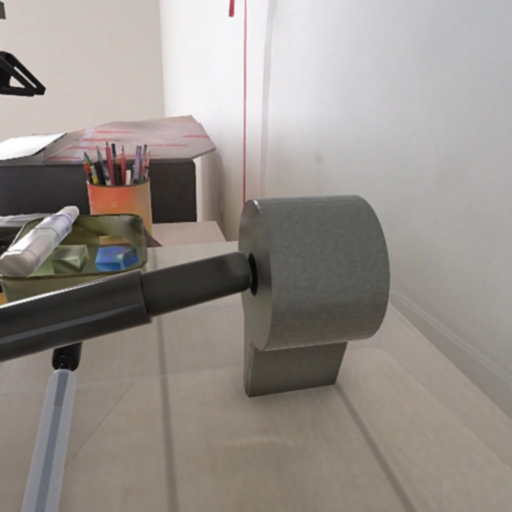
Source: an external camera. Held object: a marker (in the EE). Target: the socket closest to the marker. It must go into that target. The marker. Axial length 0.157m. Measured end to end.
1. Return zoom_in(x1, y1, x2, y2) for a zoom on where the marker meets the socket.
zoom_in(60, 150, 310, 400)
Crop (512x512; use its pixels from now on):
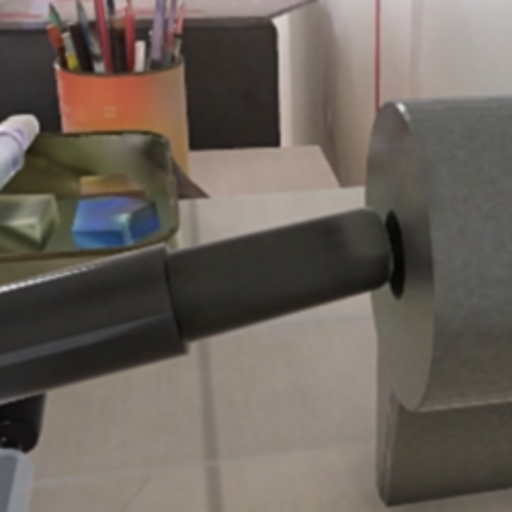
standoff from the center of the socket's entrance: 1.5 mm
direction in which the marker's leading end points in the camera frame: [0.96, -0.25, 0.16]
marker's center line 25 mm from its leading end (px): (224, 285)

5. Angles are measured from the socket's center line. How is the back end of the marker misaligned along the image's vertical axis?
Tilted down

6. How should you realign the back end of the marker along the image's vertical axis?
Tilt it up
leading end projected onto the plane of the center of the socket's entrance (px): (397, 241)
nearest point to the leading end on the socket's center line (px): (384, 255)
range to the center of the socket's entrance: 14.3 cm
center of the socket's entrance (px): (394, 254)
